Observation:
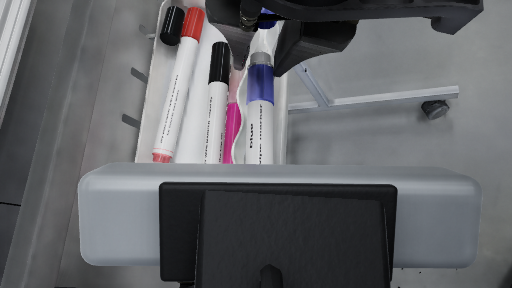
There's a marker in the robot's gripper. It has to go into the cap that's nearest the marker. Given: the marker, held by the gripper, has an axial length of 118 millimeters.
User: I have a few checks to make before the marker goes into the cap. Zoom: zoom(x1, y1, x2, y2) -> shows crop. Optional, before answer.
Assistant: zoom(180, 0, 340, 160)
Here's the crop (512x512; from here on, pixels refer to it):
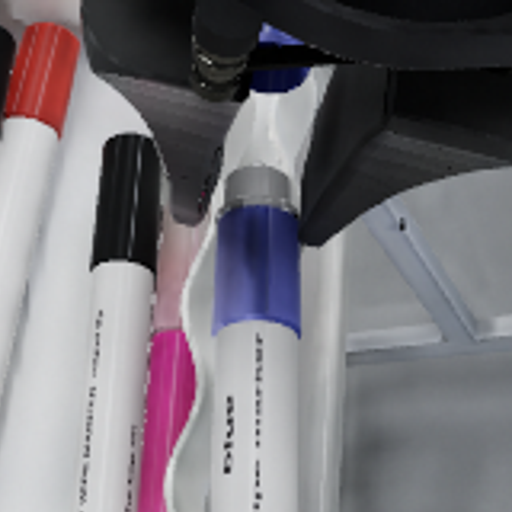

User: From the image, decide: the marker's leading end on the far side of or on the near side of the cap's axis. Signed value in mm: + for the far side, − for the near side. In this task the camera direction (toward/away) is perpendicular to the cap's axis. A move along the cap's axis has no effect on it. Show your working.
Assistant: Leading end at [257, 162], cap at [268, 68]
Gap along the axis ≈ 22.0 mm
Pushed straight in, it lands at [267, 79]
Its miss has a component of 10.8 px to the far side
Scale that way ≈ 3.43 px/mm
Offset = 10.8 / 3.43 = 3.1 mm
Final answer: 3.1

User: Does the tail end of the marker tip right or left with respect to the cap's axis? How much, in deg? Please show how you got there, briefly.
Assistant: Leading end at [257, 162]
50 mm back along its center line: [254, 391]
If it were straight, that would be at [233, 376]
The difference has a component of 23.5 px right
At about 5.32 px/mm, that's 23.5 / 5.32 = 4.4 mm
Its tail end leans asin(4.4 / 50) = 5° that way, so its leading end points left
Final answer: 5 degrees right

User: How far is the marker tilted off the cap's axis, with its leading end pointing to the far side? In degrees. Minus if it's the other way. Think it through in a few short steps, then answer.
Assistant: If it were straight, the marker would be seen about 51° from end-on
It's seen about 58° from end-on
Its tail end leans 58 - 51 = 7° to the far side, so its leading end points to the near side
Final answer: -7

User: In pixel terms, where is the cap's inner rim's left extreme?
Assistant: [233, 64]

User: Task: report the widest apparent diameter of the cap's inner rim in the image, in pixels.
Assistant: 70

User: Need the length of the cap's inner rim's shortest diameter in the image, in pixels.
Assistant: 51

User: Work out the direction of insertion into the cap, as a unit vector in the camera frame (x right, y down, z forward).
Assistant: [0.10, -0.90, 0.42]

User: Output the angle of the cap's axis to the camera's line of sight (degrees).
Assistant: 47

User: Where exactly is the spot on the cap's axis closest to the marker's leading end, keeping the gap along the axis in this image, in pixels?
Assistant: [258, 151]
